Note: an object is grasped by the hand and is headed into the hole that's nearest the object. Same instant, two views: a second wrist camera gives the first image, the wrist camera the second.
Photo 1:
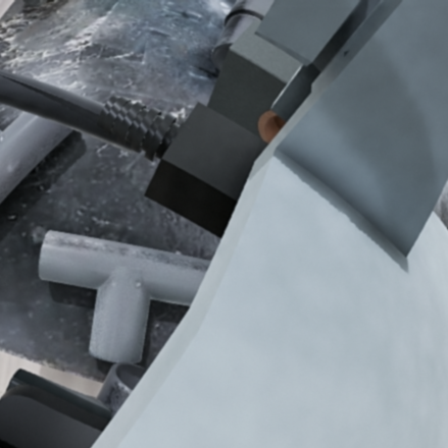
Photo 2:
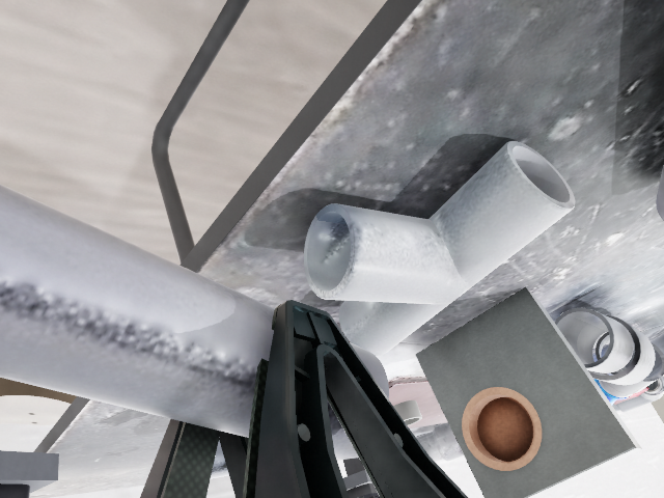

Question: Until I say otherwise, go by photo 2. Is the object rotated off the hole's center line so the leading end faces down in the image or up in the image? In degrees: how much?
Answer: down, 7°
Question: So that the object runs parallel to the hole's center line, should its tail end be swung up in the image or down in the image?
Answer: down
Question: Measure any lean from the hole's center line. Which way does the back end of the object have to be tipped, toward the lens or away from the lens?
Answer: Toward the lens
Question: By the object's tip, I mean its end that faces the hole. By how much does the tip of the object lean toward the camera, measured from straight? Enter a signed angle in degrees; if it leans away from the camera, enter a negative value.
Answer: 13°
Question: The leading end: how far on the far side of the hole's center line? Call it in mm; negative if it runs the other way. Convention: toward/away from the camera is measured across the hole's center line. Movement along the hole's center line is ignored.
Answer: 0.2
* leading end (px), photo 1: (143, 381)
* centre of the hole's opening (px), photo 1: (291, 138)
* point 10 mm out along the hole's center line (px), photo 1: (283, 152)
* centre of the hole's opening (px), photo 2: (500, 427)
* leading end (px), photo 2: (347, 401)
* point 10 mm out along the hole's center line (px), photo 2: (493, 426)
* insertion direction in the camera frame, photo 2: [0.56, 0.33, 0.76]
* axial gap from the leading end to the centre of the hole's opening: 127.0 mm
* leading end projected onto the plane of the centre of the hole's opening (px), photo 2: (499, 426)
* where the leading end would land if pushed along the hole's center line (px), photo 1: (291, 138)
